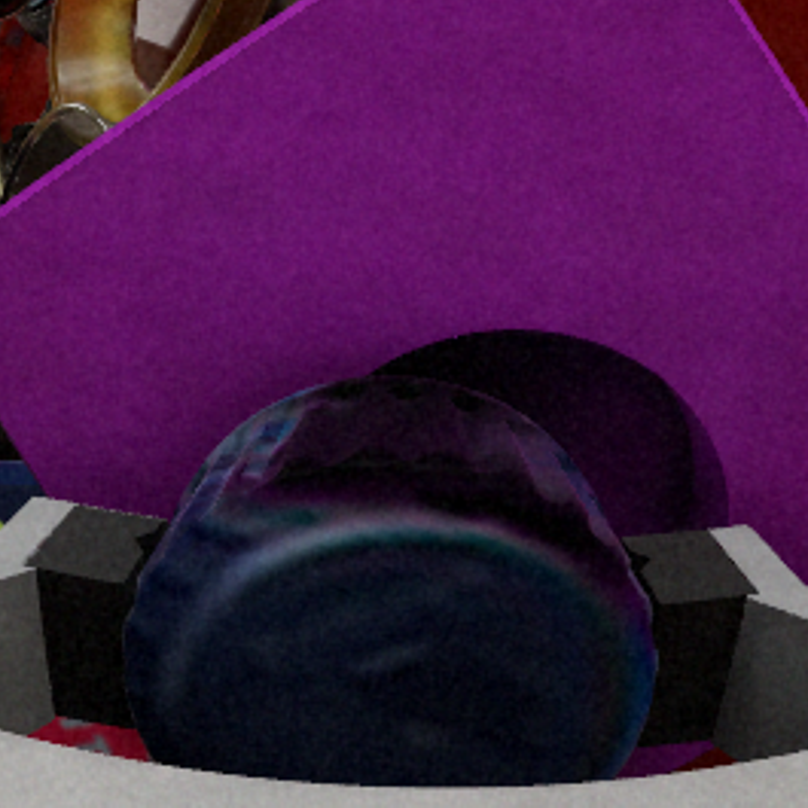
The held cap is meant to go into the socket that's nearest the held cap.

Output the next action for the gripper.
Tilt the held cap's back end 5° left and 4° farther from the camera, pivoting on its leading end. Move the held cap 13 mm right and 4 mm closer to the camera. Then slide it straight in.
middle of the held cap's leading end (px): [389, 583]
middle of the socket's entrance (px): [506, 546]
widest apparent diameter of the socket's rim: 450 px
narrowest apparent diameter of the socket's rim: 387 px
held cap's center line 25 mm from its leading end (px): [389, 699]
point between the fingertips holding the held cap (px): [389, 586]
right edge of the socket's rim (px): [727, 536]
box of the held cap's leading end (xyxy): [172, 375, 607, 752]
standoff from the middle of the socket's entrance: 3 mm
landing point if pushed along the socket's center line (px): [391, 570]
